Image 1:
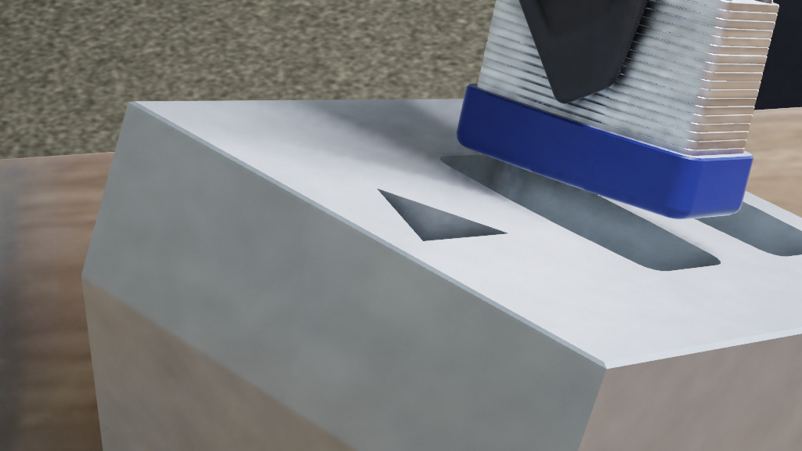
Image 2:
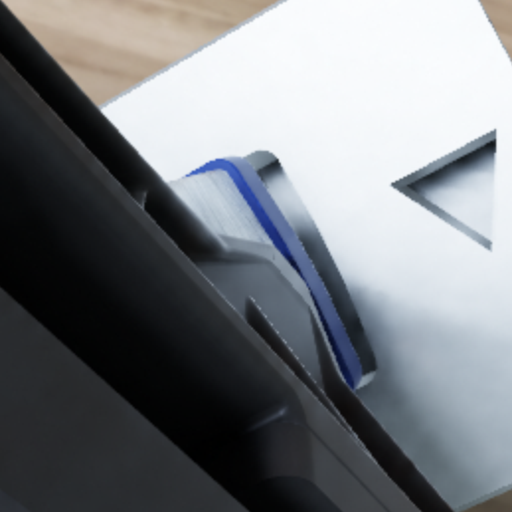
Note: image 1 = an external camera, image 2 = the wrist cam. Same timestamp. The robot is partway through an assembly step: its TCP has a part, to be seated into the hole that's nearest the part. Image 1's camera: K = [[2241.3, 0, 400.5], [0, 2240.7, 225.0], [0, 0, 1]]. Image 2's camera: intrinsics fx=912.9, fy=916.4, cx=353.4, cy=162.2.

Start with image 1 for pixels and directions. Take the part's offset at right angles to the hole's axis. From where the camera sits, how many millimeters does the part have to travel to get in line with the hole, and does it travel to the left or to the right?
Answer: 1.0 mm, to the left

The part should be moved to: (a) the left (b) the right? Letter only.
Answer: a

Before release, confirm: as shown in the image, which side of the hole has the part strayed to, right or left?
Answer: Right

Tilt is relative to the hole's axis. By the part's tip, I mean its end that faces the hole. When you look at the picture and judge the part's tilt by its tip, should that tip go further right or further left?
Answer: The tip should go further left.

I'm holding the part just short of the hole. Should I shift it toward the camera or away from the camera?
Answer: I should shift it toward the camera.

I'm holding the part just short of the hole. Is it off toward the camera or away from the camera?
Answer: It's off away from the camera.

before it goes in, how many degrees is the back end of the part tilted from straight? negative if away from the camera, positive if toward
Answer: -4°

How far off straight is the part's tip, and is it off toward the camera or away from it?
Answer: 4°, toward the camera

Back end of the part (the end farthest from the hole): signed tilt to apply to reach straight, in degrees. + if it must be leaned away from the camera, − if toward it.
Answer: -4°
